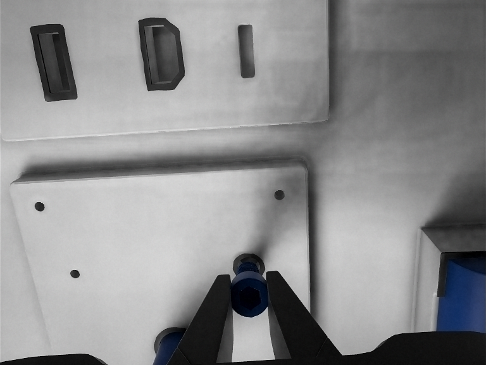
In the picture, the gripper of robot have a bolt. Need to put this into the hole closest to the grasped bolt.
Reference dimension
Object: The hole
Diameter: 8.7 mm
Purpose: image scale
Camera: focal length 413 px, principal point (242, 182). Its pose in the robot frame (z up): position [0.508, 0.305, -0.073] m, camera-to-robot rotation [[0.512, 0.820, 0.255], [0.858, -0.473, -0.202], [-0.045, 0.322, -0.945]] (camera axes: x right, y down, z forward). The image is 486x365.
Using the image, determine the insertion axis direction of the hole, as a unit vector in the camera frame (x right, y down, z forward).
[0.05, -0.32, 0.95]

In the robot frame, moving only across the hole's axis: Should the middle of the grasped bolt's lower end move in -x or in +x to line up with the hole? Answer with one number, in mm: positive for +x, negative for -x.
0

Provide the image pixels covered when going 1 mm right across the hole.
2.6

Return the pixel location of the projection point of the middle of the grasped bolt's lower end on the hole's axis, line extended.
(248, 271)

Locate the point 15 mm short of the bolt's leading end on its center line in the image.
(248, 284)

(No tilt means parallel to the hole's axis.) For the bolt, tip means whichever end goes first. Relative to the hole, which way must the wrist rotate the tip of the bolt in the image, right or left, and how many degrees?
Right, 2 degrees

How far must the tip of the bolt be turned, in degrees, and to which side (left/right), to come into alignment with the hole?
2 degrees, right

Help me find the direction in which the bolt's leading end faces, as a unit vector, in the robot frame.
[0.19, -0.17, -0.97]

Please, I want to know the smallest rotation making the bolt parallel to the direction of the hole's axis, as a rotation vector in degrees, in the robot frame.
[10, 11, 0]

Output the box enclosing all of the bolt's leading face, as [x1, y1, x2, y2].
[237, 261, 258, 282]

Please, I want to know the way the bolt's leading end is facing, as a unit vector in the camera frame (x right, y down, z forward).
[0.00, -0.08, 1.00]

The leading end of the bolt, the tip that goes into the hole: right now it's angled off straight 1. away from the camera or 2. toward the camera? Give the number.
1

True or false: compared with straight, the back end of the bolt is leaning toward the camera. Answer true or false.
true

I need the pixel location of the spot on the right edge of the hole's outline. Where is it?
(260, 268)

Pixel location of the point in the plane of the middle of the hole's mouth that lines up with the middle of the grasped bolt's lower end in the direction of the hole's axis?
(248, 267)

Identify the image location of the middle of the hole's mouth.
(248, 267)

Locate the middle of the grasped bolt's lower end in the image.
(248, 271)

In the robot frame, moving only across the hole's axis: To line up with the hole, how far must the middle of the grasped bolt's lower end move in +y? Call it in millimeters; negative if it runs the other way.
0

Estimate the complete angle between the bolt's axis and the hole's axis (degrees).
15
